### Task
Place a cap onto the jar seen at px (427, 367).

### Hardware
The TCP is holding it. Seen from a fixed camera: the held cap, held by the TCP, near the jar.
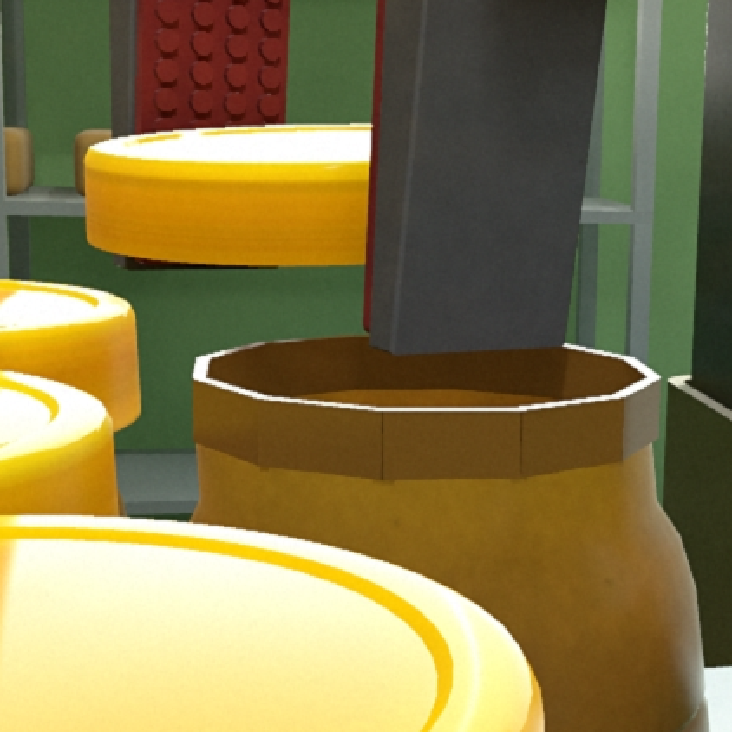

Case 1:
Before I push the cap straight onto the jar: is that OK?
No. Tilt the cap's back end 2° right and 3° away from the camera, pivoting on its bottom. Move the cap 11 mm right and 25 mm toward the camera. Then push it straight on.
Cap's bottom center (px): (332, 229)
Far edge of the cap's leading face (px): (337, 201)
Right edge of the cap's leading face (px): (565, 225)
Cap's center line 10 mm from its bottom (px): (328, 148)
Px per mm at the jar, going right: 8.9
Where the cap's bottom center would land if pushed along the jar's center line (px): (331, 333)
